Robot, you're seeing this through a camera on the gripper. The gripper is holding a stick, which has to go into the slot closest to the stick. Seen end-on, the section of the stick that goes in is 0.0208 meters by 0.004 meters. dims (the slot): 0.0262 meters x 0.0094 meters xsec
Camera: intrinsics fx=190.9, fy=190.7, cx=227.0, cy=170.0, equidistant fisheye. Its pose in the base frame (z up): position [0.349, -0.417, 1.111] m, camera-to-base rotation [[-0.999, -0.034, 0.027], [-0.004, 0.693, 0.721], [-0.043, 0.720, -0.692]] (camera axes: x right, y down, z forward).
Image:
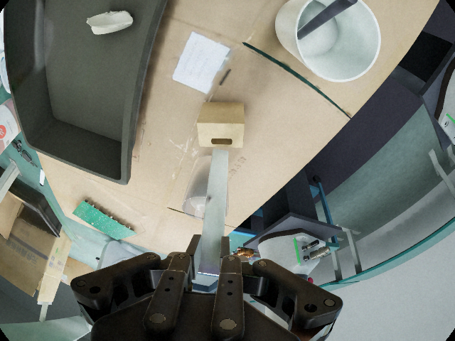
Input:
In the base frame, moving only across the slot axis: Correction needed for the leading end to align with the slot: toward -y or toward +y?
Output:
-y
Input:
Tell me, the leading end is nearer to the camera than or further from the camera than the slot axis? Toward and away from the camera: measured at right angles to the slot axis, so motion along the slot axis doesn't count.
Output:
further
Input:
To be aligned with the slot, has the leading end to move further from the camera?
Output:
no
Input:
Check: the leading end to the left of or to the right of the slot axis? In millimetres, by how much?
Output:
0 mm
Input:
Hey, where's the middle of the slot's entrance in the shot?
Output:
[221, 141]
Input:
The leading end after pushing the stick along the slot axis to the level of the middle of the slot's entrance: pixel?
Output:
[220, 149]
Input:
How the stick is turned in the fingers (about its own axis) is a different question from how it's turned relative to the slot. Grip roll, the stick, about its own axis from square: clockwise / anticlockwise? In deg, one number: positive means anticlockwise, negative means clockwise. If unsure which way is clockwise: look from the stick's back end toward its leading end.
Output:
-6.3
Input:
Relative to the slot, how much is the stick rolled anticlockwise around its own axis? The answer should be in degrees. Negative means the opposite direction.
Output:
-7.5
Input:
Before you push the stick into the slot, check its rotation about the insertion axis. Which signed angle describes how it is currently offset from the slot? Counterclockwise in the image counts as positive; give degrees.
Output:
-7.5°
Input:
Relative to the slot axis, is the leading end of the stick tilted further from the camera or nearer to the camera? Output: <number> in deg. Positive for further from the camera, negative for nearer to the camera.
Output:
-1.3
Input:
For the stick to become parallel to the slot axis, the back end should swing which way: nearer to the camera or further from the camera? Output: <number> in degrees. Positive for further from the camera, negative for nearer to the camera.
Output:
-1.3
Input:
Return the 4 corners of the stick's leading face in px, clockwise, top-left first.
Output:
[212, 148], [228, 150], [228, 152], [212, 150]
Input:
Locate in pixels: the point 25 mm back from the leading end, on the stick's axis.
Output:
[219, 164]
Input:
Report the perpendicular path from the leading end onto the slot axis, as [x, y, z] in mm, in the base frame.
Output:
[-1.5, -13.6, 0.0]
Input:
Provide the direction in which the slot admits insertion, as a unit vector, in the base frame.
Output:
[0.00, 0.00, -1.00]
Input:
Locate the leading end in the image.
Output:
[220, 150]
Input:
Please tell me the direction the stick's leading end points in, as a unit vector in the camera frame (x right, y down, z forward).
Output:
[0.05, -0.74, 0.68]
